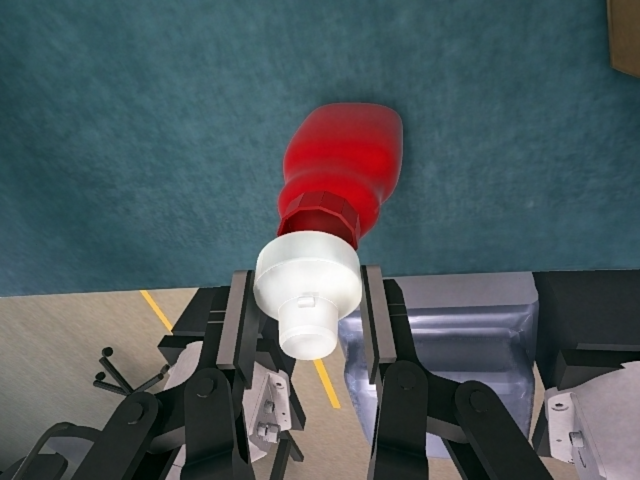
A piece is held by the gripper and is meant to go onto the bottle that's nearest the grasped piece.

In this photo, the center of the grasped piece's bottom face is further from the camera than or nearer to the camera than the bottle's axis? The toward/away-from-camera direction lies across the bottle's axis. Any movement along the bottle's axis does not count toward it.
further
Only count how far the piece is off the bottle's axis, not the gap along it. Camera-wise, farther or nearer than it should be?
Farther
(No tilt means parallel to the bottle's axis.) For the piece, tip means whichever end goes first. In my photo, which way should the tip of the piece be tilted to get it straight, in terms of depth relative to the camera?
Away from the camera
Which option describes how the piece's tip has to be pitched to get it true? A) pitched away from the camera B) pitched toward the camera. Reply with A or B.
A
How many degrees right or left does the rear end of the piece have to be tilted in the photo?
14° left.
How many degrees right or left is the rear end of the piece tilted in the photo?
14° right.
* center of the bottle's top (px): [316, 241]
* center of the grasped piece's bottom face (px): [308, 267]
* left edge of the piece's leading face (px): [257, 259]
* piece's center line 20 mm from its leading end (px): [308, 308]
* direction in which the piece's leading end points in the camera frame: [-0.02, -0.70, 0.72]
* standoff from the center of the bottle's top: 14 mm
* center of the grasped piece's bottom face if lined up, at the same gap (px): [310, 262]
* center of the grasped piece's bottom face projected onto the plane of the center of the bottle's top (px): [315, 246]
